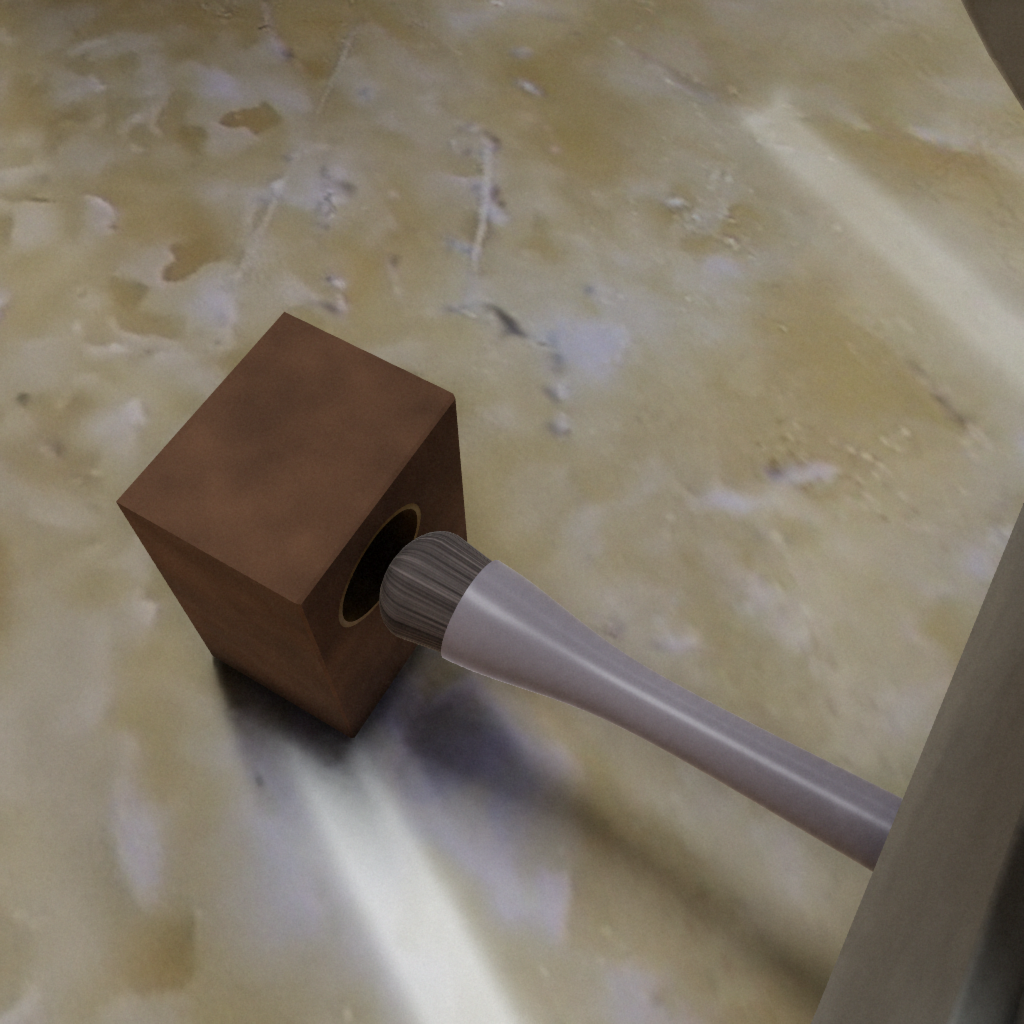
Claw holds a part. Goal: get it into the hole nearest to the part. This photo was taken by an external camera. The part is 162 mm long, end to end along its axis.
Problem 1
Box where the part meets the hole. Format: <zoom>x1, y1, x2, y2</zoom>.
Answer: <zoom>150, 390, 710, 950</zoom>
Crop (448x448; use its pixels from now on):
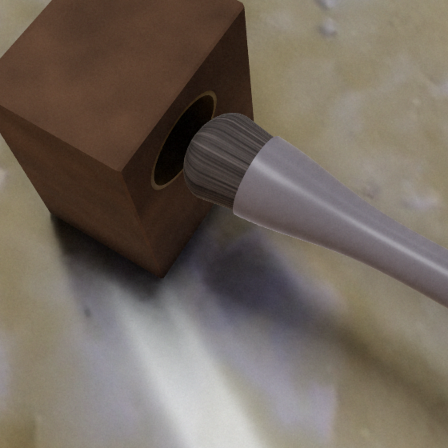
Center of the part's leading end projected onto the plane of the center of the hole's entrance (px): (183, 135)
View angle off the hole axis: 71°
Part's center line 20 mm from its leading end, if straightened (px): (291, 193)
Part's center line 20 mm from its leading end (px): (290, 193)
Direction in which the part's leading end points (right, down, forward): [-0.86, -0.44, 0.27]
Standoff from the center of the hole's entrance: 2.3 mm
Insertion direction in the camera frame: [-0.86, -0.44, 0.26]
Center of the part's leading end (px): (194, 141)

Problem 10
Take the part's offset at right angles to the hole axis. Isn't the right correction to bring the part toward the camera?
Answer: No

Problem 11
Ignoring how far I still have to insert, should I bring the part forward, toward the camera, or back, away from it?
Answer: I should bring it back.
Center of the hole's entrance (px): (184, 140)
